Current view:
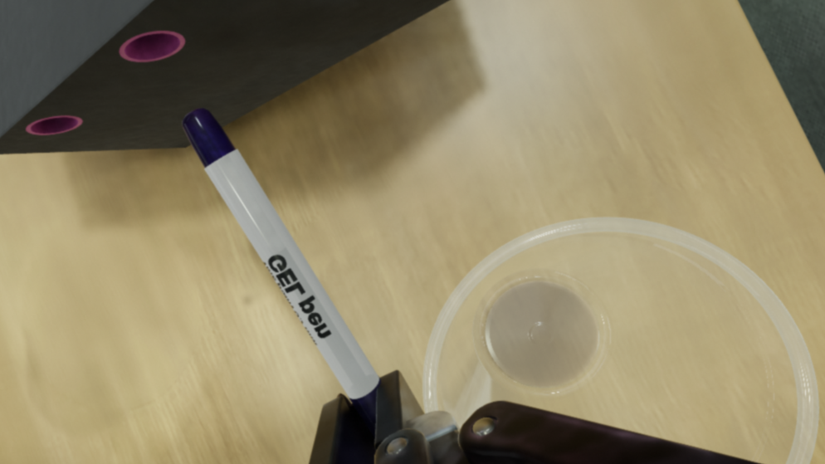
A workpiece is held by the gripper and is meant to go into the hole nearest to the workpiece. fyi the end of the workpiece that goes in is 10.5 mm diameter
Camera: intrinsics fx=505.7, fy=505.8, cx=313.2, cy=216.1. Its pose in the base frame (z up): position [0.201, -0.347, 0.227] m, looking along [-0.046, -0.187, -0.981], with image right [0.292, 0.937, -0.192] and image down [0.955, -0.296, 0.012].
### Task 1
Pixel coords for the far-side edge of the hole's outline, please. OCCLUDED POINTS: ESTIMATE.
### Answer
[156, 58]

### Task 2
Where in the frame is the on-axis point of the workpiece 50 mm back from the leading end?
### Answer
[289, 269]

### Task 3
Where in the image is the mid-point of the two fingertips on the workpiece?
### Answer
[375, 414]

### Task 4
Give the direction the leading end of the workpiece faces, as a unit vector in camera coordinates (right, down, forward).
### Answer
[-0.51, -0.85, -0.14]

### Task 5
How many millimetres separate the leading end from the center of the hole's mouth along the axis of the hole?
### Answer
18.6 mm

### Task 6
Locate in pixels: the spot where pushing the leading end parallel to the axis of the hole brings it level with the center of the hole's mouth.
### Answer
[171, 46]

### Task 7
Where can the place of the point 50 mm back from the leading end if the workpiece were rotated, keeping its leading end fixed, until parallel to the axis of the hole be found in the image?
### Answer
[245, 293]

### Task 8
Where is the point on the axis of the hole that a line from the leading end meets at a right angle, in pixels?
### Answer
[172, 114]

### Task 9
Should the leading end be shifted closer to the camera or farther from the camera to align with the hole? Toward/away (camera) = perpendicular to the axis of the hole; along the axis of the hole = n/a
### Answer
Closer

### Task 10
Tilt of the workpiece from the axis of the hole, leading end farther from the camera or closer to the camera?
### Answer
Closer

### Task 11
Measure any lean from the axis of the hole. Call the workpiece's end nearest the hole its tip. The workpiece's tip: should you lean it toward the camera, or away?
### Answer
away

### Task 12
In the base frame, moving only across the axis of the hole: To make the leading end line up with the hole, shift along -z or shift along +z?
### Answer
+z

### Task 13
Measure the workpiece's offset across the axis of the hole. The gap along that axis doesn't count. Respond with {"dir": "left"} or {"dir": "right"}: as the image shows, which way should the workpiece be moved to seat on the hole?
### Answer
{"dir": "left"}

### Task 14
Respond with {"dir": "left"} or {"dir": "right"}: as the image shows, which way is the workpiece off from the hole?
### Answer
{"dir": "right"}

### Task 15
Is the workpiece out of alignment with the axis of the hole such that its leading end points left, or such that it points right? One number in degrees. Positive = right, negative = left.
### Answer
-16

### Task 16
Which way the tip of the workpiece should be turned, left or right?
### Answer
It should be turned to the right.

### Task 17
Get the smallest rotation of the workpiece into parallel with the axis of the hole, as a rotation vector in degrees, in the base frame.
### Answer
[0, -13, -12]

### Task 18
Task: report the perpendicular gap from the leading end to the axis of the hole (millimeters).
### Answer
5.1 mm
